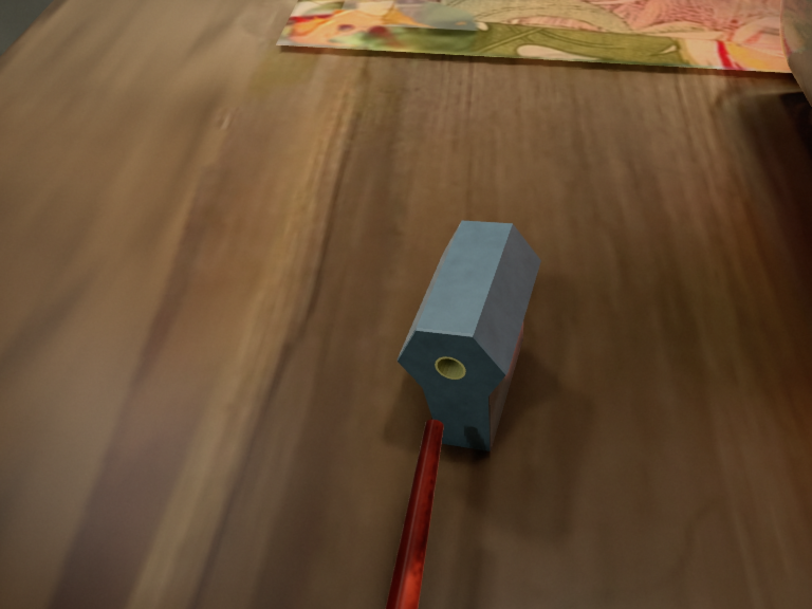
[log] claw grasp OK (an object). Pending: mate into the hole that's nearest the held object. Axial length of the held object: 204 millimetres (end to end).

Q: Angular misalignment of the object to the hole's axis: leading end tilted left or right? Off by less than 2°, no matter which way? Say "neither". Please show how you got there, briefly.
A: Leading end at (435, 421)
30 mm back along its center line: (405, 578)
If it were straight, that would be at (381, 569)
The difference has a component of 25.2 px right
At about 6.38 px/mm, that's 25.2 / 6.38 = 3.9 mm
Its back end leans asin(3.9 / 30) = 7° that way, so its leading end points left
Final answer: left

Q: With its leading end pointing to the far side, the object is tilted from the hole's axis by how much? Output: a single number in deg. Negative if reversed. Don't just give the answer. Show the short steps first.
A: If it were straight, the object would be seen about 55° from end-on
It's seen about 56° from end-on
Its back end leans 56 - 55 = 1° to the far side, so its leading end points to the near side
Final answer: -1

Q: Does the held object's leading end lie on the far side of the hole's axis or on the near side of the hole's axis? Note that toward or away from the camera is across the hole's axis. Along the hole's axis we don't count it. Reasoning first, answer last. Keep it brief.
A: Leading end at (435, 421), hole at (450, 368)
Gap along the axis ≈ 9.9 mm
Pushed straight in, it lands at (449, 380)
Its miss has a component of 11.8 px to the far side
Scale that way ≈ 3.27 px/mm
Offset = 11.8 / 3.27 = 3.6 mm
Final answer: far side

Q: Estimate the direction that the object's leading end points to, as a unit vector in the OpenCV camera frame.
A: [0.18, -0.73, 0.66]
